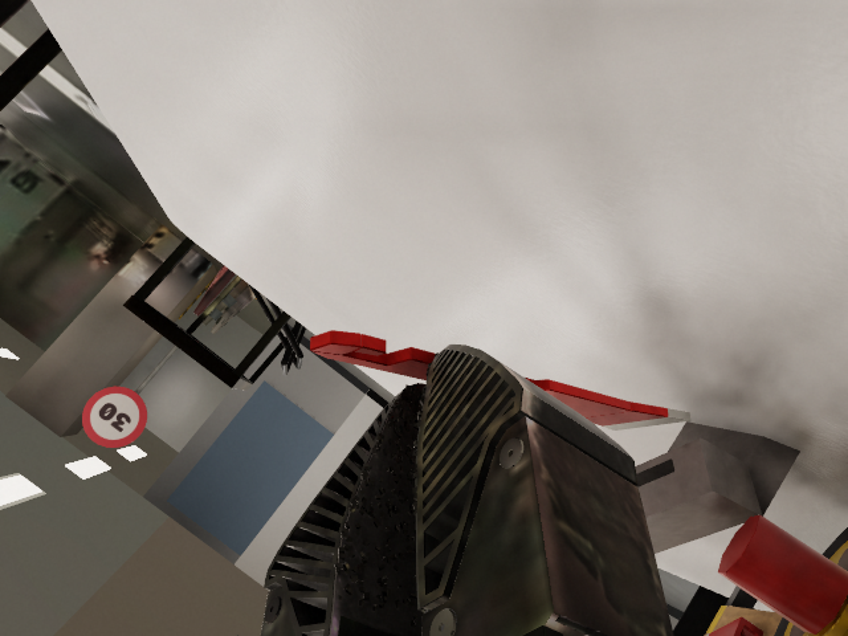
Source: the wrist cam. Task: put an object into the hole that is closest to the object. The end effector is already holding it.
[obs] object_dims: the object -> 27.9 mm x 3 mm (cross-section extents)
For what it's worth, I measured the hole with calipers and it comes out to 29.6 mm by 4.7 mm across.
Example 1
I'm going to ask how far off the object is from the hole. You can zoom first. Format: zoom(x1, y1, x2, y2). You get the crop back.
zoom(500, 270, 810, 580)
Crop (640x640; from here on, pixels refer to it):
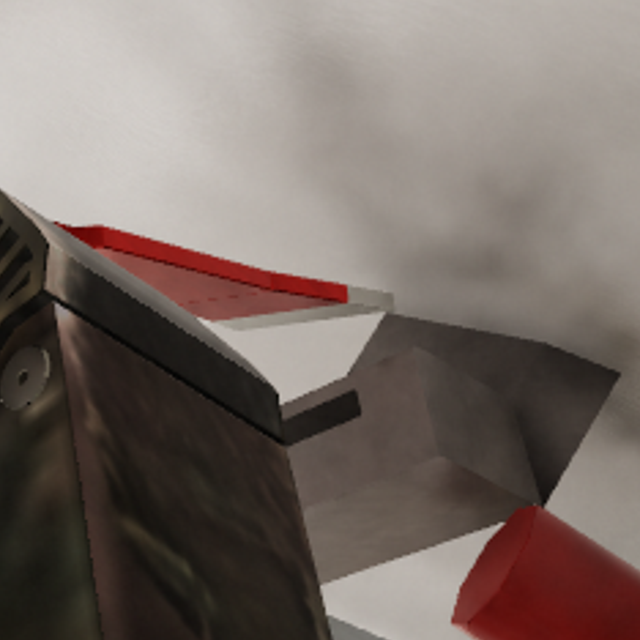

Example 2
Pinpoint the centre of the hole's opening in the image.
(282,434)

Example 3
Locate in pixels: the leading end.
(312,312)

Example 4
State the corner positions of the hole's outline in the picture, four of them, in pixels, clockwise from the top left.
(209,452), (356,388), (362,415), (213,478)

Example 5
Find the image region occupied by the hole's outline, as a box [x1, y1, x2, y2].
[209, 388, 362, 478]

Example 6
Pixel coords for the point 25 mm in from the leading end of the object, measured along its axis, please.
(233,293)

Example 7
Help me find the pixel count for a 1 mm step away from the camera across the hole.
4.9

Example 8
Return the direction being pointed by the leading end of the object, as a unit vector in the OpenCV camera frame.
[0.70, 0.22, 0.68]

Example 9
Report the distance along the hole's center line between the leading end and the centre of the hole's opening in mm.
2.7 mm

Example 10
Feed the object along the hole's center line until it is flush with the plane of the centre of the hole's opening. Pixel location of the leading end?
(322,318)

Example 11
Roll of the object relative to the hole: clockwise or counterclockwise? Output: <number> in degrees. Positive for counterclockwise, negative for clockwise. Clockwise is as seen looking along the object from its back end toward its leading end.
-15

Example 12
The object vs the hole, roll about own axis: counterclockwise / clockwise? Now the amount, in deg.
15 deg clockwise

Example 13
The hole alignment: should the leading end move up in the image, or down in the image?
down

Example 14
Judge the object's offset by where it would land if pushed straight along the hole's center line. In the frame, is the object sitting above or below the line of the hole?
Above

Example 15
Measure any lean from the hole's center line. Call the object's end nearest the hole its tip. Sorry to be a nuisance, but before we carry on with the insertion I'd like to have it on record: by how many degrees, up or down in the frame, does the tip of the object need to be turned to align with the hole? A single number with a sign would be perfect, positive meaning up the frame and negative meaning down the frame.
-8°

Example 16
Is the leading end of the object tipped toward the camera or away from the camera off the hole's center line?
away

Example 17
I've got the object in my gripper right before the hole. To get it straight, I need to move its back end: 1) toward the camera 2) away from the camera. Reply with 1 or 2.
2
